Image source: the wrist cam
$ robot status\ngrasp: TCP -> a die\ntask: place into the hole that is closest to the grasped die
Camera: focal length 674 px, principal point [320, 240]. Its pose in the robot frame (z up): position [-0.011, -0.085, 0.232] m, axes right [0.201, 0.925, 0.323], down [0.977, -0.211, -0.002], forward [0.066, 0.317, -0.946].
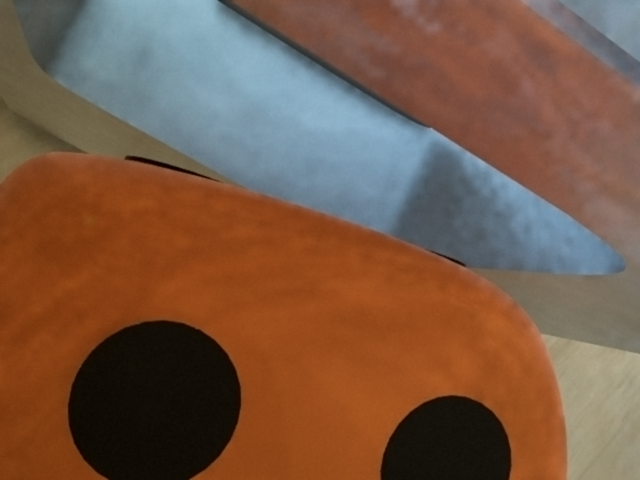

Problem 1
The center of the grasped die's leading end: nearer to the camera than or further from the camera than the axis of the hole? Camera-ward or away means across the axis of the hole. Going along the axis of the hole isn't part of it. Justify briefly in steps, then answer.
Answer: Leading end at [279, 216], hole at [271, 150]
Gap along the axis ≈ 8.1 mm
Pushed straight in, it lands at [301, 173]
Its miss has a component of 7.4 px further from the camera
Scale that way ≈ 1.42 px/mm
Offset = 7.4 / 1.42 = 5.2 mm
Answer: Further
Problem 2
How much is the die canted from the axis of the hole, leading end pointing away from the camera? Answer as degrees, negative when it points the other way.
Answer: -4
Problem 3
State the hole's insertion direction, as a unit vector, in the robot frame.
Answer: [-0.77, 0.63, 0.00]
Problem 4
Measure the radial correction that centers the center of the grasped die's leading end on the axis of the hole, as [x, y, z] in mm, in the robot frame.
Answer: [-4.4, -5.3, 4.0]
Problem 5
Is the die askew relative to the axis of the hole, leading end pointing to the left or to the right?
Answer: Left
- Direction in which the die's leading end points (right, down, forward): [0.28, -0.96, 0.07]
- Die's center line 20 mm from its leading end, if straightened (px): [225, 326]
